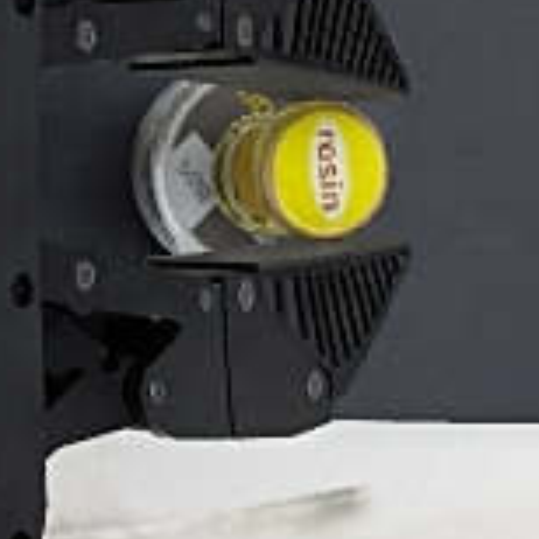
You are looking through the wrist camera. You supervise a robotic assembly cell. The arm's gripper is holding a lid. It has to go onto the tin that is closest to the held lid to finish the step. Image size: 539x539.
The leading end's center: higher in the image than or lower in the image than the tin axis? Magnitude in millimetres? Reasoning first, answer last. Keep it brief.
Leading end at (315, 170), tin at (282, 173)
Gap along the axis ≈ 22.0 mm
Pushed straight on, it lands at (281, 170)
Its miss has a component of 3.0 px toward the top of the picture
Scale that way ≈ 4.23 px/mm
Offset = 3.0 / 4.23 = 0.7 mm
Answer: higher, 0.7 mm

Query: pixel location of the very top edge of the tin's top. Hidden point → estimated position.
(283, 116)

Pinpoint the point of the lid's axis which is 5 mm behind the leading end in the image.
(323, 170)

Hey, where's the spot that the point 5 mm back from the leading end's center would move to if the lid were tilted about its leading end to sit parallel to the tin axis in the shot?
(324, 170)
